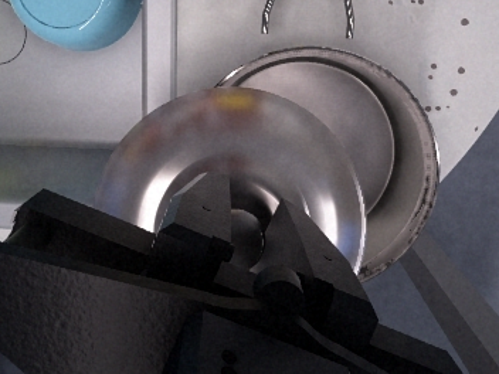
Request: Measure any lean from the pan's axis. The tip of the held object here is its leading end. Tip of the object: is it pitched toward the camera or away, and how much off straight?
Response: Away, 11°

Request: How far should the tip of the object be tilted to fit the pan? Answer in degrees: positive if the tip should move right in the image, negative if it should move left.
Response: +7°

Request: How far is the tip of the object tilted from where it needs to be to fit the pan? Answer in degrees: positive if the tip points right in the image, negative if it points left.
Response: -7°

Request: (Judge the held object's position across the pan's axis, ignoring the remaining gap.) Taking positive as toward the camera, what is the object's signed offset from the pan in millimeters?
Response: -11.2 mm

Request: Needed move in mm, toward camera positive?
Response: 11.2 mm

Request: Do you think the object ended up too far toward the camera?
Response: No

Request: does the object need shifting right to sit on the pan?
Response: yes

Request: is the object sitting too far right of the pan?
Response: no

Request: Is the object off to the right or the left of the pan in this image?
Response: The left
